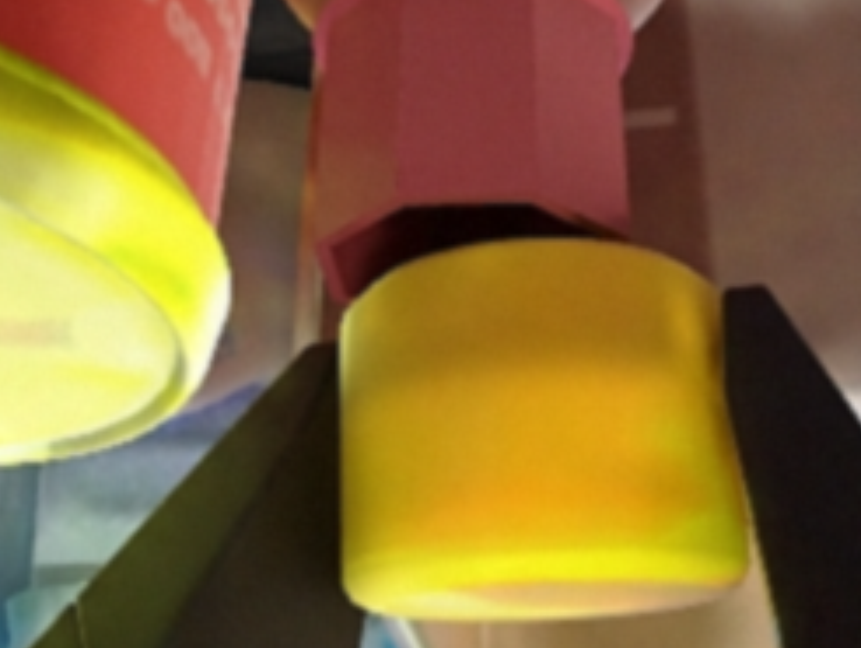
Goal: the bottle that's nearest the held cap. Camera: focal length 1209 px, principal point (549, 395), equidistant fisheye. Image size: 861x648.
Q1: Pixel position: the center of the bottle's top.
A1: (472, 269)

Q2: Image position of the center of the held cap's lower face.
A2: (534, 305)

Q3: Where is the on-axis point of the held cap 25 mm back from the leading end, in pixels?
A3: (547, 587)

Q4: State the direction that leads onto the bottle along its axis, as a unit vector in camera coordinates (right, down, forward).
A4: [-0.03, -0.94, 0.34]

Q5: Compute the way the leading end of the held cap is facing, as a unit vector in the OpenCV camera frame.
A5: [-0.05, -0.96, 0.28]

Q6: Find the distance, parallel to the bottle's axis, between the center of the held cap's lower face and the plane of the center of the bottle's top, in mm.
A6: 2.4 mm

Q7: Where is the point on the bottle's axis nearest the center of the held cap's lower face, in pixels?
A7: (472, 294)

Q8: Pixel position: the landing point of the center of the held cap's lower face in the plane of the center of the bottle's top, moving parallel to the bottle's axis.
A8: (533, 281)

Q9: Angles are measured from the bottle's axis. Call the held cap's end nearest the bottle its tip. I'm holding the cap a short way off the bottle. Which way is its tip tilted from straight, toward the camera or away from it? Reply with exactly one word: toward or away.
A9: toward

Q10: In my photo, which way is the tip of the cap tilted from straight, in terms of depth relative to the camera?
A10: Toward the camera

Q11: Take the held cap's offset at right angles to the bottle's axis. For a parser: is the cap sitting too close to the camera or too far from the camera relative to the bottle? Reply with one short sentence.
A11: It is too far from the camera.

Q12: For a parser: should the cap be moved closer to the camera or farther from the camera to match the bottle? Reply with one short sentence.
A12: It should be moved closer to the camera.

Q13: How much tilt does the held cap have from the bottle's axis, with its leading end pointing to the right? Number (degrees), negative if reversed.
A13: -1

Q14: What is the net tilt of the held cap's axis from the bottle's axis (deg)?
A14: 4 deg
